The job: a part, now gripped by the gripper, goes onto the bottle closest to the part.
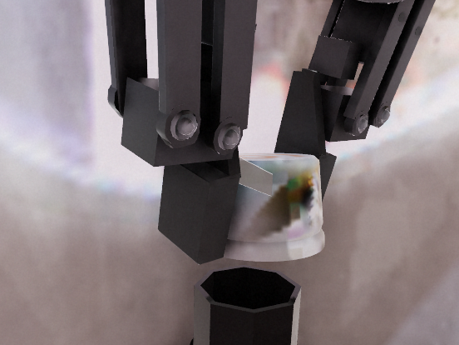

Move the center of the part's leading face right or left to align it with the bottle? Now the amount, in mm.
Left, 2 mm
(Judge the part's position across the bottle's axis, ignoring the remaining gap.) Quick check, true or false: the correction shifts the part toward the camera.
True
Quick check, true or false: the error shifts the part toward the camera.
False
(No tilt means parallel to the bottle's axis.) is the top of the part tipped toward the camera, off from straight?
no
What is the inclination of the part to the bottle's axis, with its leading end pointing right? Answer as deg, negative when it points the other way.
3
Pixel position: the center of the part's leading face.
(258, 241)
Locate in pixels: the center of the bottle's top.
(248, 285)
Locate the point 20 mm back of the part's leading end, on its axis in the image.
(257, 160)
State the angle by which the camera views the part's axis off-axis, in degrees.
74°
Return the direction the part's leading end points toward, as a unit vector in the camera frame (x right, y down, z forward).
[0.03, 0.99, 0.17]
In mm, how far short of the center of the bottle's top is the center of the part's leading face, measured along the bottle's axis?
11 mm
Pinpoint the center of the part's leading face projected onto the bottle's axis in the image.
(250, 245)
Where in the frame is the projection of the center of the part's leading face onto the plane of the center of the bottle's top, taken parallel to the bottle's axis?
(256, 281)
